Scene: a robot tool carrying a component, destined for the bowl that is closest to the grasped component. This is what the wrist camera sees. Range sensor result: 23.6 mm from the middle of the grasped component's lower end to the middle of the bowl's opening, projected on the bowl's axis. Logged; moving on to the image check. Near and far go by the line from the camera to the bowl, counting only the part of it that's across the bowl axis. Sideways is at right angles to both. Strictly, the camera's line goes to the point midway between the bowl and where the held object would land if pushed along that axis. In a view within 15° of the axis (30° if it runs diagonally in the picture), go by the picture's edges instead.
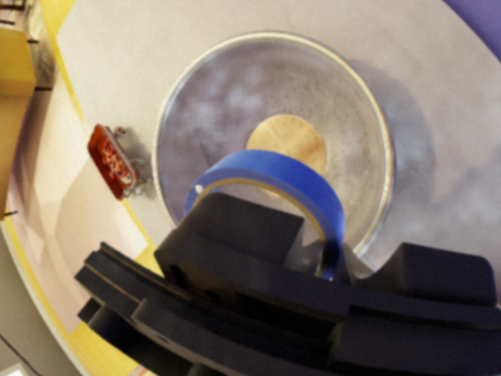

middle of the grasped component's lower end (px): [268, 220]
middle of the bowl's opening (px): [252, 167]
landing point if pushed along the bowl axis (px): [280, 210]
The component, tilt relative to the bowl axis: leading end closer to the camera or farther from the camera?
closer
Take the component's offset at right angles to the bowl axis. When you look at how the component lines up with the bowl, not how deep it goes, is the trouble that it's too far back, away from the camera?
No
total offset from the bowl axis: 36.0 mm
